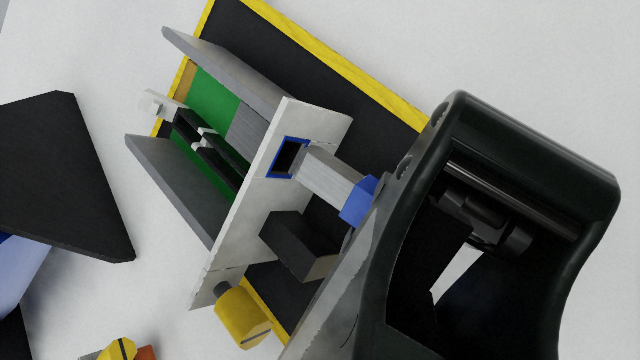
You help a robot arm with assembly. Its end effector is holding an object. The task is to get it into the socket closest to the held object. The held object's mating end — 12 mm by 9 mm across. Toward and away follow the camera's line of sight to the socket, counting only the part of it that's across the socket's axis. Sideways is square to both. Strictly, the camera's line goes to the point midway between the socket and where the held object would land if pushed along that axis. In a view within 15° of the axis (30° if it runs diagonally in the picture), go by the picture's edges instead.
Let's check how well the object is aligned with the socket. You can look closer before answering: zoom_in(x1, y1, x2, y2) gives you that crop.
zoom_in(240, 80, 400, 240)
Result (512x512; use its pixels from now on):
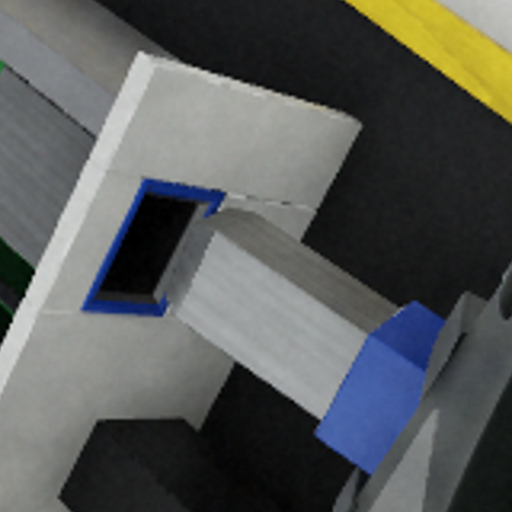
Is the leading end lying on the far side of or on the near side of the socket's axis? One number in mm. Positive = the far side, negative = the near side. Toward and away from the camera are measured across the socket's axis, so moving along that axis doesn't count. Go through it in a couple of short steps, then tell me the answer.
Leading end at (195, 250), socket at (154, 252)
Gap along the axis ≈ 4.0 mm
Pushed straight in, it lands at (172, 232)
Its miss has a component of 0.9 px to the far side
Scale that way ≈ 5.45 px/mm
Offset = 0.9 / 5.45 = 0.2 mm
So: 0.2
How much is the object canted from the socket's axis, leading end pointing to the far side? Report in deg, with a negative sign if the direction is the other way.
-17
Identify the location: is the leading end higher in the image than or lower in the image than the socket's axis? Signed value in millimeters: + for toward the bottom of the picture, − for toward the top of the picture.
-3.1
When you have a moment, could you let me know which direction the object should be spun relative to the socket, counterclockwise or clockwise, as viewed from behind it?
Clockwise
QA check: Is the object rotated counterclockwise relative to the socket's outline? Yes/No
Yes
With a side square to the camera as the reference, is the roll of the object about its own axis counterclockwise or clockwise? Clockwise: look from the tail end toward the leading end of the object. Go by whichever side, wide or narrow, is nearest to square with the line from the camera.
Counterclockwise
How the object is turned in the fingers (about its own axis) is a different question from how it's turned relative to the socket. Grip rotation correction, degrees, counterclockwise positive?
-13°
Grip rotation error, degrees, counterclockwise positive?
+13°
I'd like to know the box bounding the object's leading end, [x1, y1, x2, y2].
[158, 201, 231, 299]
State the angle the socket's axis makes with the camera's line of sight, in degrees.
52°
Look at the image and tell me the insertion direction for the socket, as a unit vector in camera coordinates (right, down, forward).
[-0.65, -0.54, 0.53]
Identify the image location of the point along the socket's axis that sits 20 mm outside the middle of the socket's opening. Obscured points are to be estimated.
(270, 351)
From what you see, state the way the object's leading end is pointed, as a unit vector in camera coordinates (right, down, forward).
[-0.79, -0.55, 0.26]
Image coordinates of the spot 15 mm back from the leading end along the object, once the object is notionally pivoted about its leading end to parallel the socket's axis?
(284, 324)
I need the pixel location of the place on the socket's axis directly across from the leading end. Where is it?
(176, 271)
